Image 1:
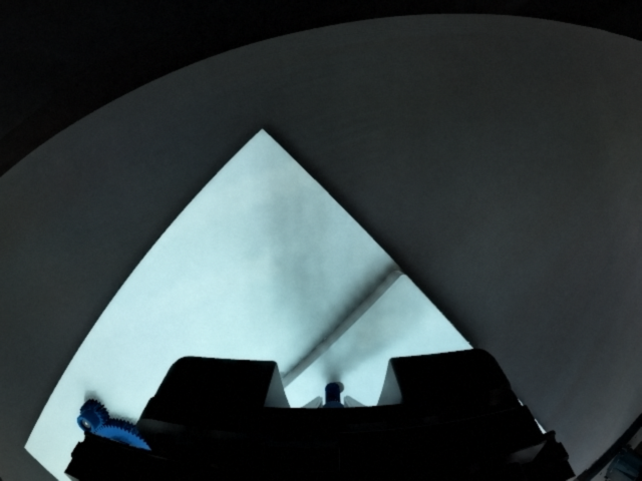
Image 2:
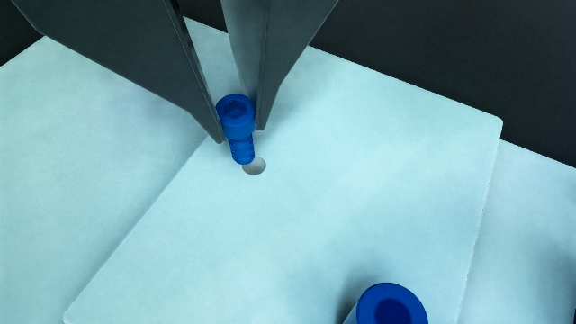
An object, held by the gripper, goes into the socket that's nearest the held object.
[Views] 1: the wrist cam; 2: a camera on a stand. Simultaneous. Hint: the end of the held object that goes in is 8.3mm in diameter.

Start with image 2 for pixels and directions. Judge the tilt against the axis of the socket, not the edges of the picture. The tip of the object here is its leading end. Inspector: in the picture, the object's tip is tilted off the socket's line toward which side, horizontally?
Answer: Right

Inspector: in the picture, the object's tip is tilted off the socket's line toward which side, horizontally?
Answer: Right

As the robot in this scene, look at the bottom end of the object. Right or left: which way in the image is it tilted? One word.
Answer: right

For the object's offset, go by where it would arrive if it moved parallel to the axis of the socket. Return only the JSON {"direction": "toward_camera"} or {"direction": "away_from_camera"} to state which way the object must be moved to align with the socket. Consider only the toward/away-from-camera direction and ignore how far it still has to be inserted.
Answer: {"direction": "toward_camera"}

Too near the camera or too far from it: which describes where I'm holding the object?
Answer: Too far from it.

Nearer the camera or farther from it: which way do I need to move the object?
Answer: Nearer the camera.

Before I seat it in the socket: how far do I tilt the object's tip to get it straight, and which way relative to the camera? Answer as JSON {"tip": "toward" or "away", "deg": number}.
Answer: {"tip": "toward", "deg": 6}

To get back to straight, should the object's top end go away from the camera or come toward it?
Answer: Away

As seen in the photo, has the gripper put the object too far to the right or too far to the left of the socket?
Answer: It has put it too far to the left.

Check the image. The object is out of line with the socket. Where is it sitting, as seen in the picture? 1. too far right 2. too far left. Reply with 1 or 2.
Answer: 2
